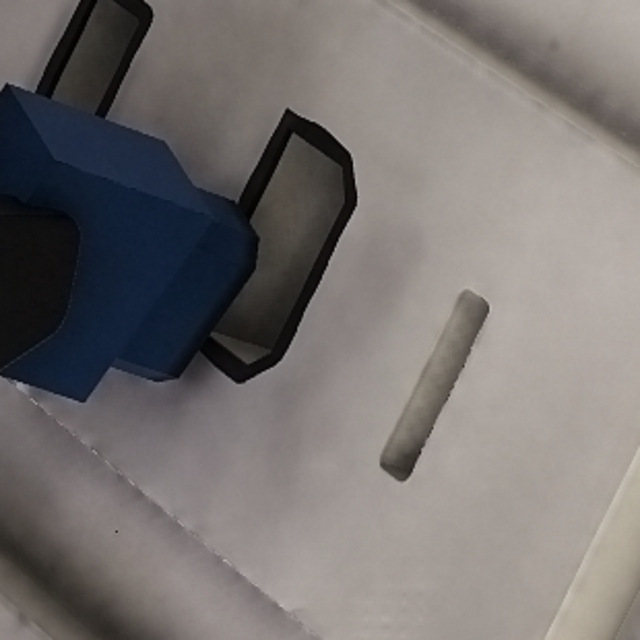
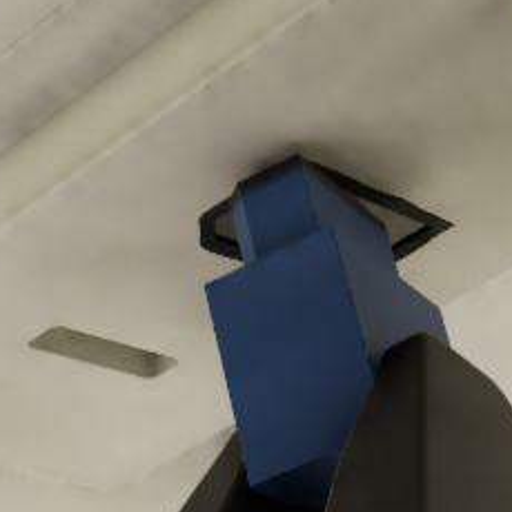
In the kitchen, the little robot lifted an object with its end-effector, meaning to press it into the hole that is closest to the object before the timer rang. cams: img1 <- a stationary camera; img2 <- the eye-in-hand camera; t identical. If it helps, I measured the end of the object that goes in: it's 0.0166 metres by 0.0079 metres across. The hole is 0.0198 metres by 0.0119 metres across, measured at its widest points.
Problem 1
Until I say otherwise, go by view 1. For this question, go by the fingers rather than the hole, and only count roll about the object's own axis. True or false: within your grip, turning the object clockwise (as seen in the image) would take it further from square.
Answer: True
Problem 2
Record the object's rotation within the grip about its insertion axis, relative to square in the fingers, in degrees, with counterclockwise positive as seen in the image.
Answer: -13°
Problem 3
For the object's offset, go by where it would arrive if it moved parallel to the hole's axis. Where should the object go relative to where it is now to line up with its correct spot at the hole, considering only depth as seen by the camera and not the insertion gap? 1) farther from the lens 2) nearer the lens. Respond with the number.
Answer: 2
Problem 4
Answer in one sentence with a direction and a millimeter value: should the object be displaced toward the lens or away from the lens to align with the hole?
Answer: It should be displaced 5 mm toward the lens.
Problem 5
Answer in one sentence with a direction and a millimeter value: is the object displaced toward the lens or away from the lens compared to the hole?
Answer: It is displaced 5 mm away from the lens.
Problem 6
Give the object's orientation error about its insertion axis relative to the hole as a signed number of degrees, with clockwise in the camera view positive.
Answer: 14°
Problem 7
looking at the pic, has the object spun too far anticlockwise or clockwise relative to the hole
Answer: clockwise
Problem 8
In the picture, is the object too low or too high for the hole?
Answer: It's too low in the picture.
